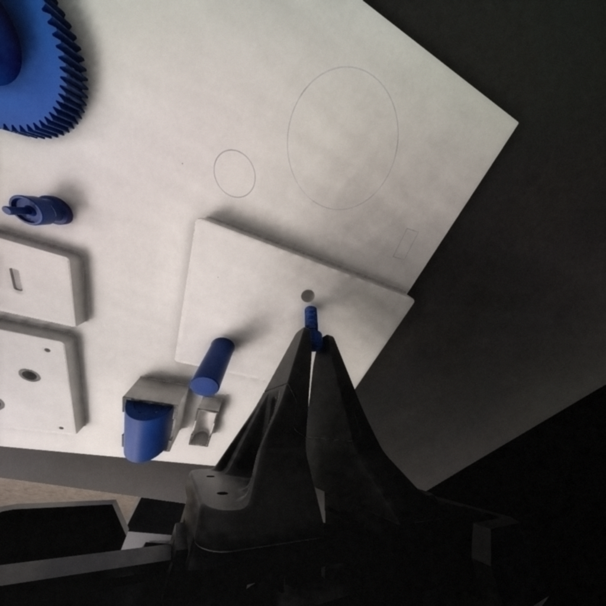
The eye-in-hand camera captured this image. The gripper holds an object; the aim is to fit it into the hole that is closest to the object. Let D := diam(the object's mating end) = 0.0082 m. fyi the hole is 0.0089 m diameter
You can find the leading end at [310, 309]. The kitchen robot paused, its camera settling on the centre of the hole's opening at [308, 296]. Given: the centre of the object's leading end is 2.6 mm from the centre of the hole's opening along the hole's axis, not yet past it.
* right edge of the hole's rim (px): [314, 294]
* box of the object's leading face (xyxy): [304, 305, 316, 313]
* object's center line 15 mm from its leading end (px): [311, 327]
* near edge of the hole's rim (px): [306, 290]
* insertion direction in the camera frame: [-0.09, -0.43, 0.90]
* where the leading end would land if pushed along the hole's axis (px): [310, 307]

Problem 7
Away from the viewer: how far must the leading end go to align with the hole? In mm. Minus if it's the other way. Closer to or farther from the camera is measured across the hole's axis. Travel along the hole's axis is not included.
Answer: -8.8

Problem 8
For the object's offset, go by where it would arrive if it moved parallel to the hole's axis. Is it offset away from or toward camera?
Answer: Away

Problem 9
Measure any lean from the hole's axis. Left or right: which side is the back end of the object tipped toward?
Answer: Left

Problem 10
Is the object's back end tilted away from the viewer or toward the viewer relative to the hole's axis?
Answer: away

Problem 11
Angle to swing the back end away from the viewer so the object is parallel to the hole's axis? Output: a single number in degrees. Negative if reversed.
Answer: -20.7
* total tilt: 23.0°
